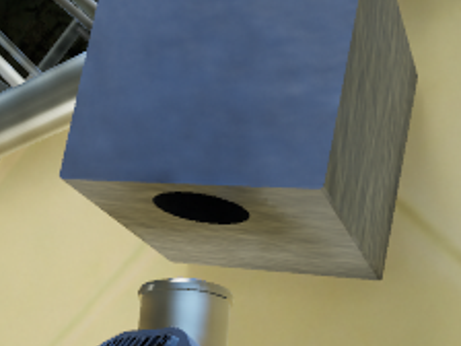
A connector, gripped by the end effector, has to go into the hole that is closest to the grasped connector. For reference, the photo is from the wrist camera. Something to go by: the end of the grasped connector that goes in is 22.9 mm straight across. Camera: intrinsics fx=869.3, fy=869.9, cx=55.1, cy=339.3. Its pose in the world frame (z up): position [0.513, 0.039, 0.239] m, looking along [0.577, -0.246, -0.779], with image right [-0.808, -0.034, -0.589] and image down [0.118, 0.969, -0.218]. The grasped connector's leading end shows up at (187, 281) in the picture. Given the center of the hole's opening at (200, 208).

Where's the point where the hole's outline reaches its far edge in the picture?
(198, 221)
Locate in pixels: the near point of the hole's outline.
(203, 194)
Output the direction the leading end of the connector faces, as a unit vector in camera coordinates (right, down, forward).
[0.11, -0.97, 0.21]
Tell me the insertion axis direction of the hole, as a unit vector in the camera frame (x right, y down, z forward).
[0.21, -0.97, 0.11]
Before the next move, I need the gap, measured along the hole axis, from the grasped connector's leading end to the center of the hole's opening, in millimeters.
18.6
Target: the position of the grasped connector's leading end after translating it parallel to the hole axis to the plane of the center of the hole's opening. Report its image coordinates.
(201, 208)
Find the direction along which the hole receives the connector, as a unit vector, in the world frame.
[-0.22, -0.98, 0.00]
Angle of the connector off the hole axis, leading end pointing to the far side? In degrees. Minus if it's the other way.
5
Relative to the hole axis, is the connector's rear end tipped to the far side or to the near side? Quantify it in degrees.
5 deg to the near side
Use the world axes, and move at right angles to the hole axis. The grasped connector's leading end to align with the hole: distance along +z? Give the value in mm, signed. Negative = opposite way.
-0.4
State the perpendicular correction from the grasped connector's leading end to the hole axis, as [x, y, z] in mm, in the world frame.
[0.5, -0.1, -0.4]
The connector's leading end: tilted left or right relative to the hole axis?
left
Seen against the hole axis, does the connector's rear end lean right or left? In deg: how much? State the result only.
6 deg right
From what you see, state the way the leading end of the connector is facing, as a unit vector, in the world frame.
[-0.08, -1.00, -0.02]
